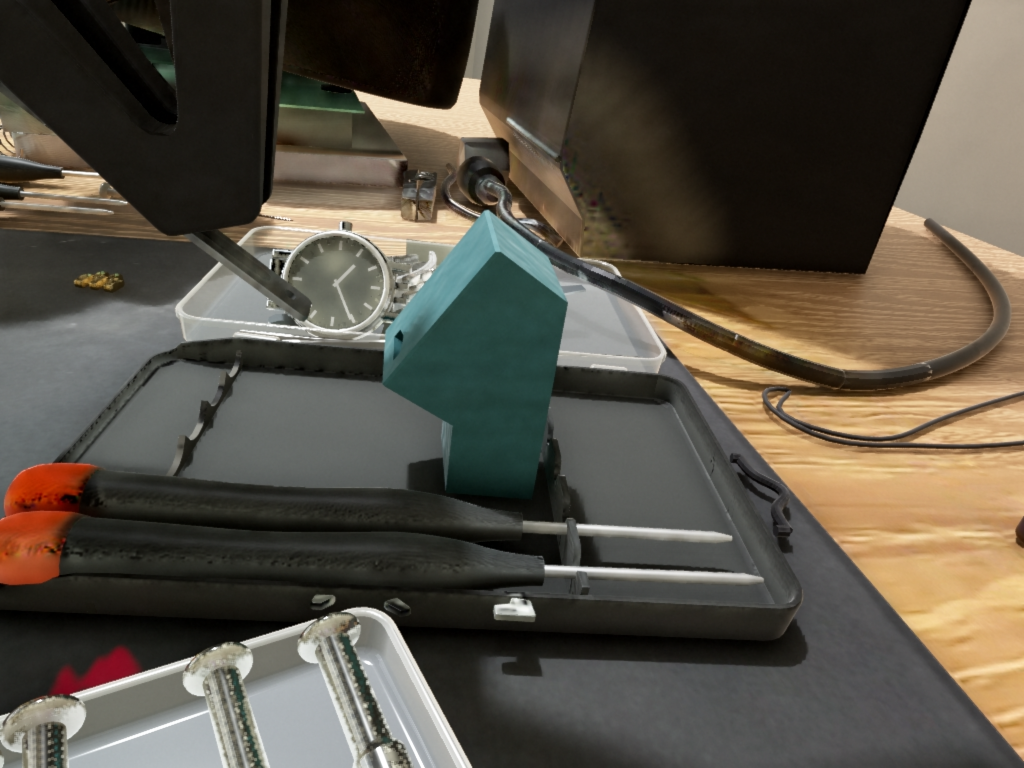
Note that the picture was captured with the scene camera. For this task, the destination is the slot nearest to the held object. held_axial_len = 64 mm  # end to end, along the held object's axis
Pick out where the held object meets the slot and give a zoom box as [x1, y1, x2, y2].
[120, 110, 480, 470]
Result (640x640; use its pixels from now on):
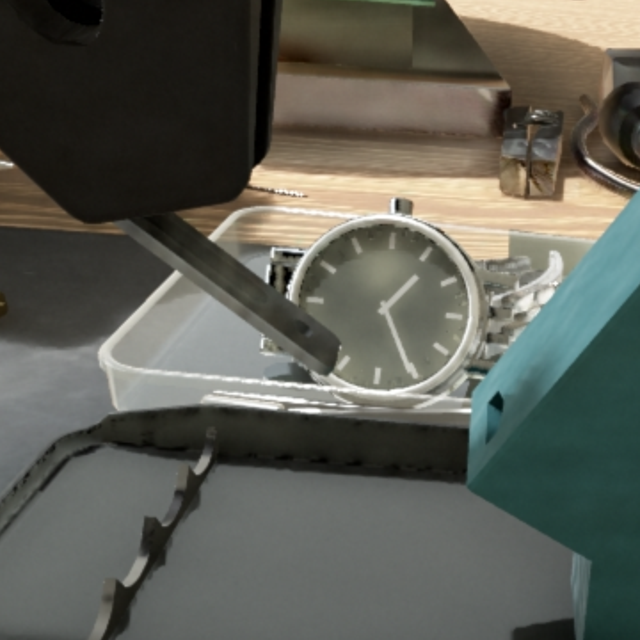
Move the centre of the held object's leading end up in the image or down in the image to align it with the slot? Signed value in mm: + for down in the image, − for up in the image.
-3.6
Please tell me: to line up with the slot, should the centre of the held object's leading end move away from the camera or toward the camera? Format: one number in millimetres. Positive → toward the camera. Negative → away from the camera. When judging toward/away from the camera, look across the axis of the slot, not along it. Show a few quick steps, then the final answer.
Leading end at (335, 359), slot at (495, 413)
Gap along the axis ≈ 14.9 mm
Pushed straight in, it lands at (465, 438)
Its miss has a component of 11.8 px away from the camera
Scale that way ≈ 2.79 px/mm
Offset = 11.8 / 2.79 = 4.2 mm
=> 4.2
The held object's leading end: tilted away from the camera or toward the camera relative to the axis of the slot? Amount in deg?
Away, 2°
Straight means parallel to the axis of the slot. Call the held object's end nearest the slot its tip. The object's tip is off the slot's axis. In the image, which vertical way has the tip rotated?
Down
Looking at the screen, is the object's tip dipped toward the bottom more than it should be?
Yes
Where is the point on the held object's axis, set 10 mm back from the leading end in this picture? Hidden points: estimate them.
(245, 292)
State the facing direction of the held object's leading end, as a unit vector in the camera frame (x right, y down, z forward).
[0.68, 0.56, 0.47]
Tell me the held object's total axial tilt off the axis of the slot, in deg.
6°
